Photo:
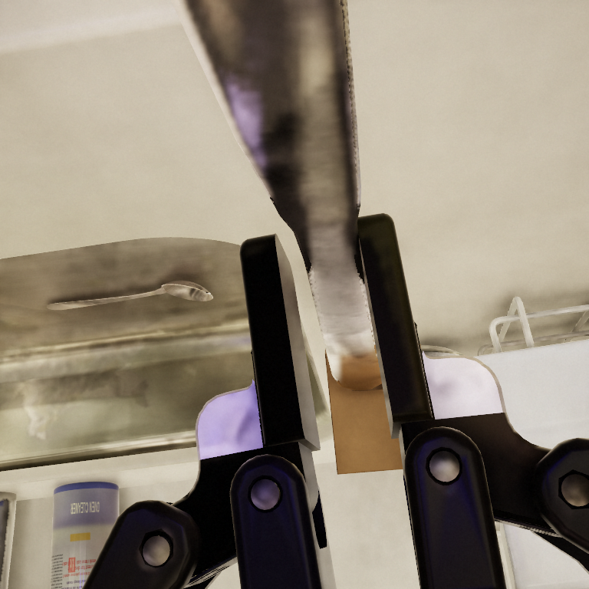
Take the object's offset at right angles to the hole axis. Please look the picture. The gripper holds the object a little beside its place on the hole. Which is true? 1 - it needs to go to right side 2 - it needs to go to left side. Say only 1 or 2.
1
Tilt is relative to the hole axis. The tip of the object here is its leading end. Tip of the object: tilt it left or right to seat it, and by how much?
Left by 6°
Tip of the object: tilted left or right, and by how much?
Right by 6°
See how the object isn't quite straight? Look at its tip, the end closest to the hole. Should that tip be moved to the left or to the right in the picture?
Left
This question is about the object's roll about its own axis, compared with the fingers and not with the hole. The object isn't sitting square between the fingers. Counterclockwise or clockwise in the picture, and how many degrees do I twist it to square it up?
Counterclockwise, 3°
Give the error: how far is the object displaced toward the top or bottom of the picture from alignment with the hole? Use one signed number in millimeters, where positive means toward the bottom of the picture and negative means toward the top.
+0.7 mm
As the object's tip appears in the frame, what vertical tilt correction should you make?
Tip tilted up
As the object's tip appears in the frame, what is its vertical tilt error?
Tip tilted down
